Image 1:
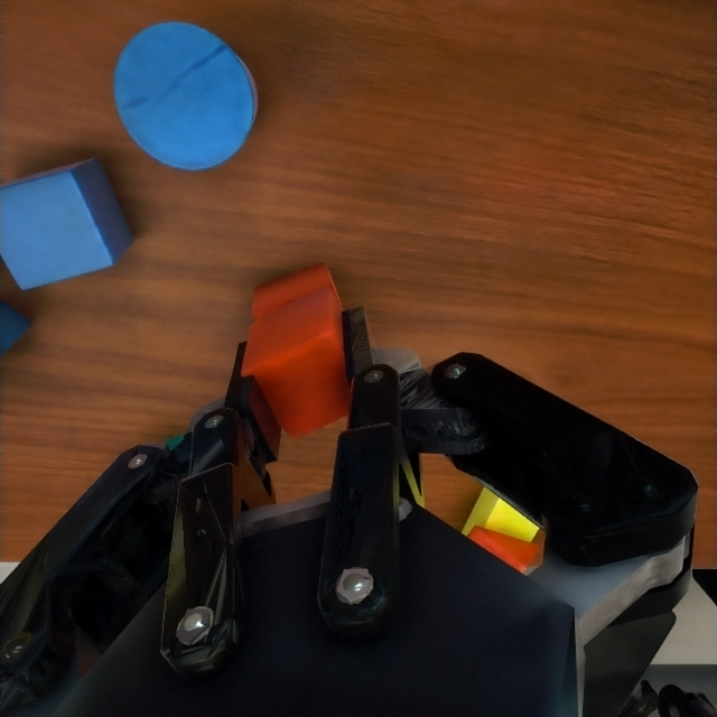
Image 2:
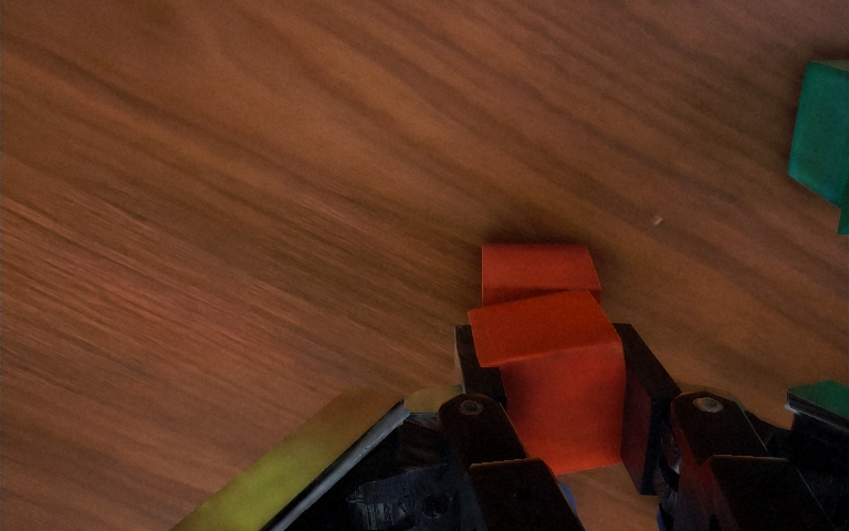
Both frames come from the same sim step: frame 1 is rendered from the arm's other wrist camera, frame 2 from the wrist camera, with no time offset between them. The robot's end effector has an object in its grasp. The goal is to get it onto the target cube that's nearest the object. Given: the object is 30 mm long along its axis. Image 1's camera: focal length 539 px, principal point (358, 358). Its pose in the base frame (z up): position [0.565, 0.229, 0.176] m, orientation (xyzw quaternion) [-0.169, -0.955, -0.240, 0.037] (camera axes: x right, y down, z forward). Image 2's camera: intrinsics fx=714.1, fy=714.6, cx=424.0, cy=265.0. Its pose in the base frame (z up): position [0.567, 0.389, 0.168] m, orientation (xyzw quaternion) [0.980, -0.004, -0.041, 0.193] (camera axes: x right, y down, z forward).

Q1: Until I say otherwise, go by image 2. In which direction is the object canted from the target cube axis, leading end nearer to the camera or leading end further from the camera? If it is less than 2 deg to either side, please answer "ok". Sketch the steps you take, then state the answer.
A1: Leading end at (534, 351)
30 mm back along its center line: (559, 412)
If it were straight, that would be at (544, 422)
The difference has a component of 6.9 px nearer to the camera
At about 4.1 px/mm, that's 6.9 / 4.1 = 1.7 mm
Its rear end leans asin(1.7 / 30) = 3° that way, so its leading end points further from the camera
Final answer: further
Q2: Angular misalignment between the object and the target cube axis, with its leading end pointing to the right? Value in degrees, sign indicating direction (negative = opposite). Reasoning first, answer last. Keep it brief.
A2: Leading end at (534, 351)
30 mm back along its center line: (559, 412)
If it were straight, that would be at (544, 422)
The difference has a component of 16.7 px to the right
At about 4.9 px/mm, that's 16.7 / 4.9 = 3.4 mm
Its rear end leans asin(3.4 / 30) = 7° that way, so its leading end points to the left
Final answer: -7
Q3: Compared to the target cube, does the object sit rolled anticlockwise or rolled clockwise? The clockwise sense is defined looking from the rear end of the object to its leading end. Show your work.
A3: Across its leading end, its midline runs from (476, 362) to (593, 340)
Matched to the target cube, that would run from (475, 352) to (593, 349)
So it's rolled about 10° anticlockwise
Final answer: anticlockwise
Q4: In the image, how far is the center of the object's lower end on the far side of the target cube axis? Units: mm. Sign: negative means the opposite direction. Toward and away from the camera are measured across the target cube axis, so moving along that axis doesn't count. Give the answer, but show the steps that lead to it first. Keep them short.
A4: Image 2: leading end at (534, 351), target cube at (539, 341)
Image 1: leading end at (310, 337), target cube at (307, 337)
Let g be the gap along the axis, d the offset away from image 2's camera, and s the offset to the right in image 2
s ≈ -1.4 mm
In image 2 it looks 2.1 mm out along the axis: 0.48 g + 0.88 d + 0.01 s = 2.1
In image 1 it looks 0.0 mm out along the axis: 0.42 g - 0.85 d + 0.32 s = 0.0
Solving: g = 2.8 mm, d = 0.9 mm
Final answer: 0.9
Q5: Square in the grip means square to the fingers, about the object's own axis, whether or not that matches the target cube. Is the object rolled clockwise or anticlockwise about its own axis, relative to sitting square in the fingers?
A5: anticlockwise
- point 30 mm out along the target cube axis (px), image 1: (314, 380)
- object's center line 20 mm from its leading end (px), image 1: (311, 370)
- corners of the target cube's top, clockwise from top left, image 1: (250, 314), (333, 284), (361, 359), (284, 387)
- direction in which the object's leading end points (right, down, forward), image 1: [-0.08, -0.54, 0.84]
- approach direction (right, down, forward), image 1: [-0.15, -0.45, 0.88]
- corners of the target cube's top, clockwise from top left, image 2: (481, 286), (602, 287), (594, 394), (480, 392)
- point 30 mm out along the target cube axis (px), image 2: (549, 410)
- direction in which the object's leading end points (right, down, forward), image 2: [-0.02, -0.31, 0.95]
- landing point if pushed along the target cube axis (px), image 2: (534, 345)
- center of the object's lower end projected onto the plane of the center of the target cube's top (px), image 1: (310, 333)
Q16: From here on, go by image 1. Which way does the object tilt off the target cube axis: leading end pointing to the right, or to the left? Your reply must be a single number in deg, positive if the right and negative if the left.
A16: 5
